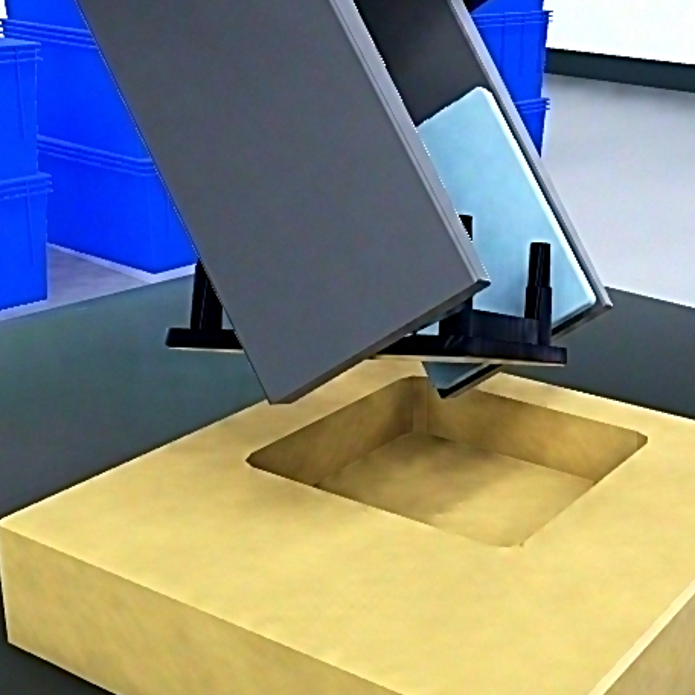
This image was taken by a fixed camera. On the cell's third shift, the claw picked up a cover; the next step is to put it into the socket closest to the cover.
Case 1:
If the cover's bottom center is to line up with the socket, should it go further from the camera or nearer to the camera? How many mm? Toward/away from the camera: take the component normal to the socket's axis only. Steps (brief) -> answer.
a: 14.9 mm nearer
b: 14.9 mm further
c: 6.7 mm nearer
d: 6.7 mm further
Bottom at [377, 357], socket at [453, 448]
Gap along the axis ≈ 17.0 mm
Pushed straight in, it lands at [379, 469]
Its miss has a component of 19.9 px nearer to the camera
Scale that way ≈ 2.95 px/mm
Offset = 19.9 / 2.95 = 6.7 mm
So: d

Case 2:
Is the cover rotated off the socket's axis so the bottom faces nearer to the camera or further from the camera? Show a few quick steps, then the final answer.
If it were straight, the cover would be seen about 70° from end-on
It's seen about 91° from end-on
Its back end leans 91 - 70 = 21° further from the camera, so its bottom points nearer to the camera
So: nearer

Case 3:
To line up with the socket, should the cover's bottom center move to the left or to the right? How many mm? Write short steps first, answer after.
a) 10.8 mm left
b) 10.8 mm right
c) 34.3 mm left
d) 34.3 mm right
Bottom at [377, 357], socket at [453, 448]
Gap along the axis ≈ 17.0 mm
Pushed straight in, it lands at [379, 469]
Its miss has a component of 74.5 px to the left
Scale that way ≈ 6.88 px/mm
Offset = 74.5 / 6.88 = 10.8 mm
So: b

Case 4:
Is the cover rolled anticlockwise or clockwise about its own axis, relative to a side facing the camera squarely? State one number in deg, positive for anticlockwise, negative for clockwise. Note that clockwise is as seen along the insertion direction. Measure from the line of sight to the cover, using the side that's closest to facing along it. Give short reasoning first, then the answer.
Across its bottom, its midline runs from [243, 353] to [525, 362]
Square to the camera, that would run from [214, 350] to [535, 364]
So it's rolled about 29° clockwise
So: -29

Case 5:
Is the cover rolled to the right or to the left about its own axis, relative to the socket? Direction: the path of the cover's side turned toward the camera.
right

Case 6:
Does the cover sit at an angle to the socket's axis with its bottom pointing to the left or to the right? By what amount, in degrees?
left, 3 degrees

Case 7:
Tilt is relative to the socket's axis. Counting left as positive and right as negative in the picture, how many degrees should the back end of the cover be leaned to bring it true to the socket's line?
3°

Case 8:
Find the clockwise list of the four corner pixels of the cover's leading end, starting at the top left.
[153, 347], [463, 357], [575, 366], [315, 357]

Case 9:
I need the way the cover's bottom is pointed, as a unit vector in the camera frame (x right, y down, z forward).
[-0.04, 1.00, -0.07]

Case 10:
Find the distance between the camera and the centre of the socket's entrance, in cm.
18.1 cm

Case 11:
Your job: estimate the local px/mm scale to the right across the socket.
6.7

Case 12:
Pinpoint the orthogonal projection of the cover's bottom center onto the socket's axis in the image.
[454, 340]
